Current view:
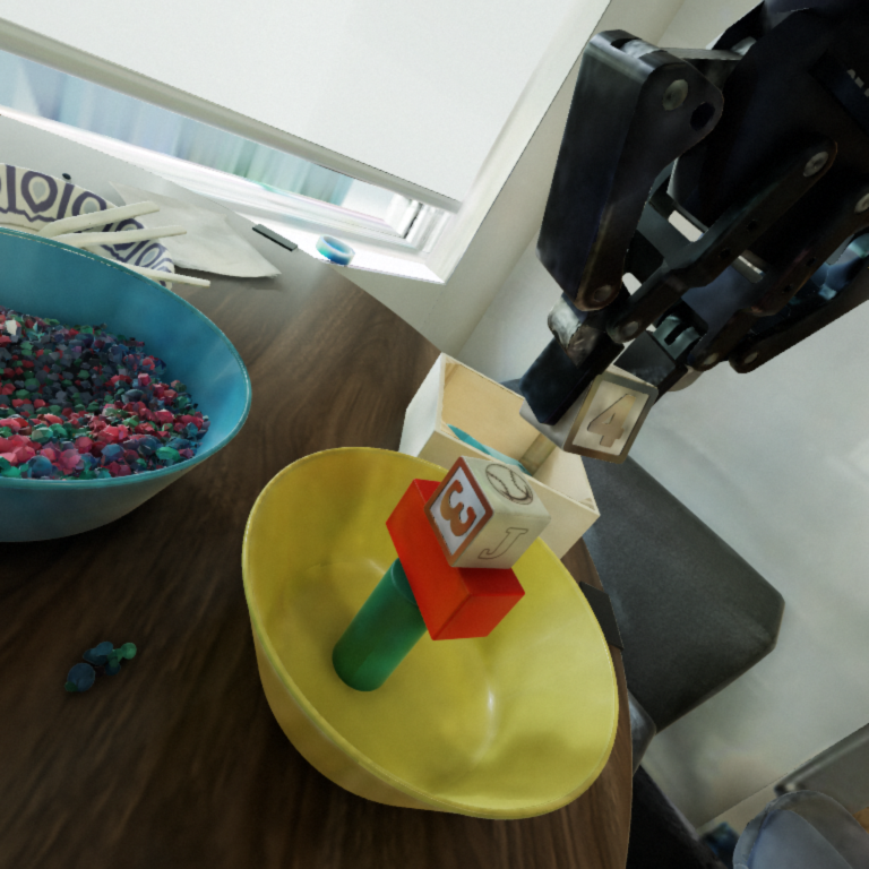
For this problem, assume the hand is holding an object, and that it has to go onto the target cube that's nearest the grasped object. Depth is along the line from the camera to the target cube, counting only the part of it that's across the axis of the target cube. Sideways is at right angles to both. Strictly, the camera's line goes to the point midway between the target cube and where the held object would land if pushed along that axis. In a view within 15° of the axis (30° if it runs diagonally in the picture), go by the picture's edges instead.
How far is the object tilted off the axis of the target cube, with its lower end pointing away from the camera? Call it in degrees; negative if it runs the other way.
-7
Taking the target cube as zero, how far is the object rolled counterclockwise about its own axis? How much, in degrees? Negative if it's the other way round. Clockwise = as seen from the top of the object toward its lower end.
-7
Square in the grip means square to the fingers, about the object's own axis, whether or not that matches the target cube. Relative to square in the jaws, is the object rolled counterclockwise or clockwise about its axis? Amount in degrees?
5° clockwise
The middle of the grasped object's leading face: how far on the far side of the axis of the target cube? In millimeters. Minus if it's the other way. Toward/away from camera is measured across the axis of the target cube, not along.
12.1
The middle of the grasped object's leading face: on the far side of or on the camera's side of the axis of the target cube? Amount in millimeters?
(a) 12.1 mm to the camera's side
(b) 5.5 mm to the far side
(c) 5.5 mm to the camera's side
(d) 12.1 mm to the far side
d
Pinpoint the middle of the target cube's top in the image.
[507, 486]
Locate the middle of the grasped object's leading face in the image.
[568, 439]
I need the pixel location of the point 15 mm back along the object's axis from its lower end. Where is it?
[585, 403]
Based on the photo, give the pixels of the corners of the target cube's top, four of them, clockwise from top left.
[460, 453], [517, 464], [554, 519], [494, 512]
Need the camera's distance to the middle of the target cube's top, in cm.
21.3 cm
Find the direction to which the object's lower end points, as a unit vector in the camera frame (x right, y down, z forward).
[-0.36, 0.88, 0.30]
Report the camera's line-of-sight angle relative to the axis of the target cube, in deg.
63
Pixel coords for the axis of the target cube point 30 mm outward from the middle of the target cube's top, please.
[554, 426]
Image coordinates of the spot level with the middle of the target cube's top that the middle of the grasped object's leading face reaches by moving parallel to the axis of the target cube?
[530, 486]
